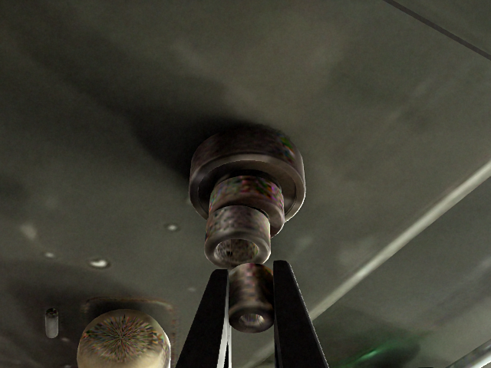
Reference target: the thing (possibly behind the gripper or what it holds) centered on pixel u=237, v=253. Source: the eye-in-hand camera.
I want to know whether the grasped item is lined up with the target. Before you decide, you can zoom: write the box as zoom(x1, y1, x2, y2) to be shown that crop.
zoom(160, 188, 340, 368)
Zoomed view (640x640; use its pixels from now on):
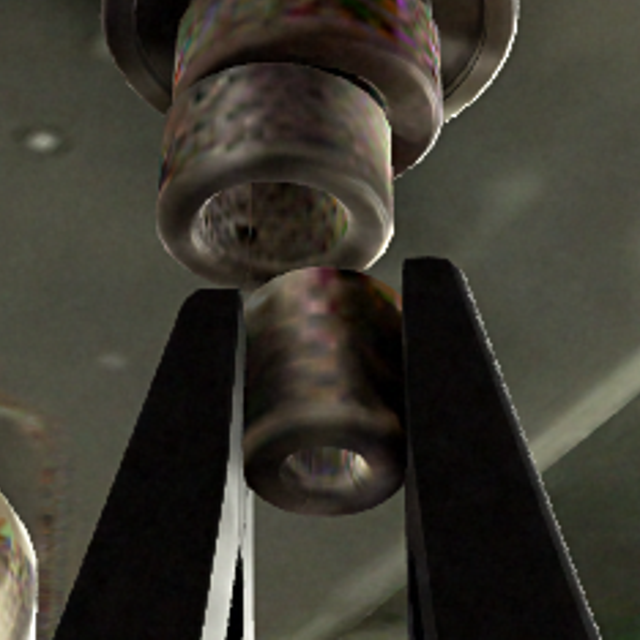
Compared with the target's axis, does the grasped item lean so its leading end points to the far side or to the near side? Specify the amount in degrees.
far side, 3 deg
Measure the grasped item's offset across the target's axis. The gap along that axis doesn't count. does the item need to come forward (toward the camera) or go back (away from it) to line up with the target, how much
forward, 2.3 mm
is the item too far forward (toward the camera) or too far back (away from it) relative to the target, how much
too far back, 2.3 mm
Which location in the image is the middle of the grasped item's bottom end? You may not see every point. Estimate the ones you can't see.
(325, 312)
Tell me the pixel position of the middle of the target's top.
(274, 233)
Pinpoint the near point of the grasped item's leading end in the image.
(326, 258)
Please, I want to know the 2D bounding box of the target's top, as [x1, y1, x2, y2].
[155, 160, 393, 302]
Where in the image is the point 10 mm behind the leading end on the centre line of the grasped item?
(326, 442)
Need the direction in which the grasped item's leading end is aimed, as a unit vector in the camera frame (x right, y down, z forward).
[0.00, -0.69, 0.72]
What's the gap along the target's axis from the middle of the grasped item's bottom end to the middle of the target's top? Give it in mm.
4.7 mm
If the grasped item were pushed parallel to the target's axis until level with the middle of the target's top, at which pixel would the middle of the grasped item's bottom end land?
(325, 254)
